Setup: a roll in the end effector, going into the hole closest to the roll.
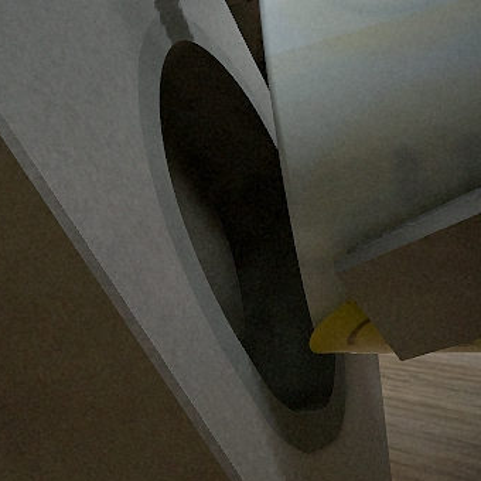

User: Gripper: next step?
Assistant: Swing the roll's rear end 12 degrees up in the image and 9 degrees closer to the camera, pivoting on its leading end. Shift the roll 7.9 mm down in the image and 1.6 mm closer to the camera. Then guide it straight in.

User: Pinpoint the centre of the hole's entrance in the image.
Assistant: [260, 217]

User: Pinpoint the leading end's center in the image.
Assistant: [289, 159]

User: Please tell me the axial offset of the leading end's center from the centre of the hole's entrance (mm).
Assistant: 7.2 mm

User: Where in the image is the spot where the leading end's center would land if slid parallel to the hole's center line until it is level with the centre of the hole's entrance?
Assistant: [247, 175]

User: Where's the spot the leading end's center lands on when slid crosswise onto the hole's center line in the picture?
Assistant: [303, 202]
